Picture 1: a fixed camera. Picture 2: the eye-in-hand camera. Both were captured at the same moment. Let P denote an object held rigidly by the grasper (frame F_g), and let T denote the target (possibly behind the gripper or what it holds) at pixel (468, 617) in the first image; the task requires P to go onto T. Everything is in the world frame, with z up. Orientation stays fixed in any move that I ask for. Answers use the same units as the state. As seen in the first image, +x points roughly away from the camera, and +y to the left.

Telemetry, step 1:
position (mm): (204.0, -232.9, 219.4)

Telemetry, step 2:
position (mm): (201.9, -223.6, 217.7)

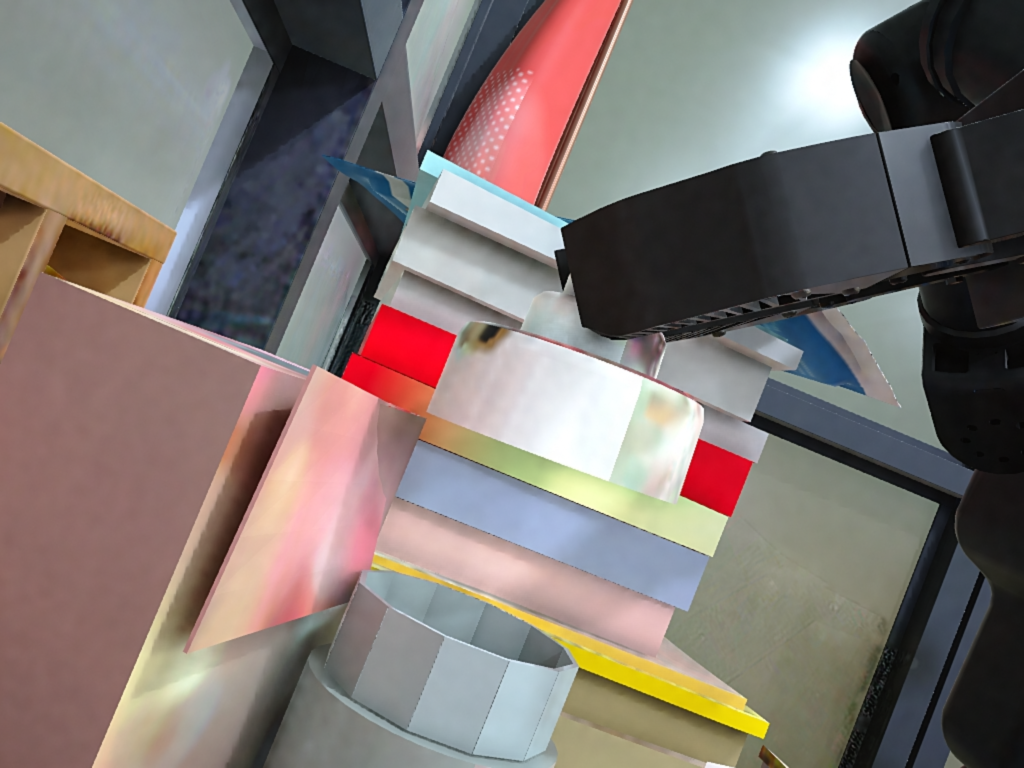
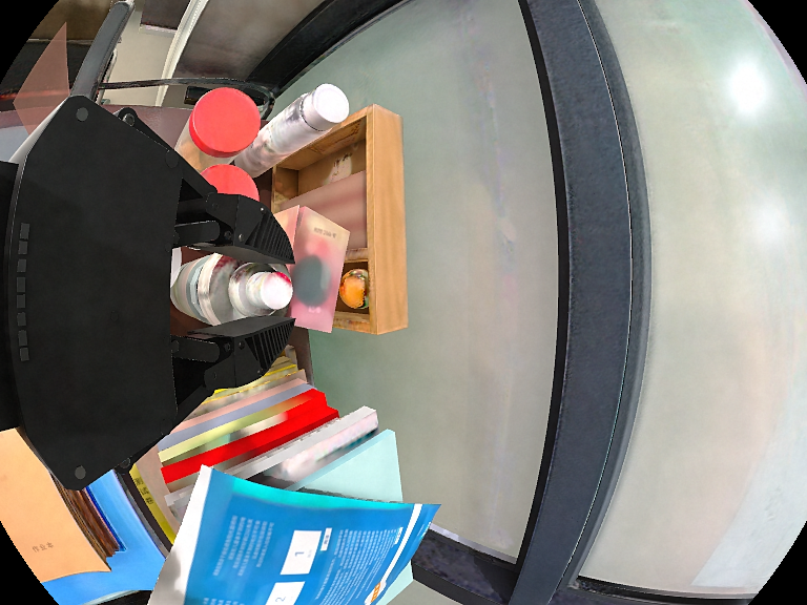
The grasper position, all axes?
(201.9, -223.6, 217.7)

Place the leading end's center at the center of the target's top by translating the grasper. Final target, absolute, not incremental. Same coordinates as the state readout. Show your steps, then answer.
Now at (201.9, -223.6, 217.7)
Move by (0.9, 3.5, -41.4)
x: 201.9 + 0.9 = 202.8
y: -223.6 + 3.5 = -220.1
z: 217.7 - 41.4 = 176.3
Final answer: (202.8, -220.1, 176.3)

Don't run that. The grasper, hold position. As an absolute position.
(201.9, -223.6, 217.7)

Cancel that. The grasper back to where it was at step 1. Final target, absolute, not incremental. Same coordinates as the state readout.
(204.0, -232.9, 219.4)
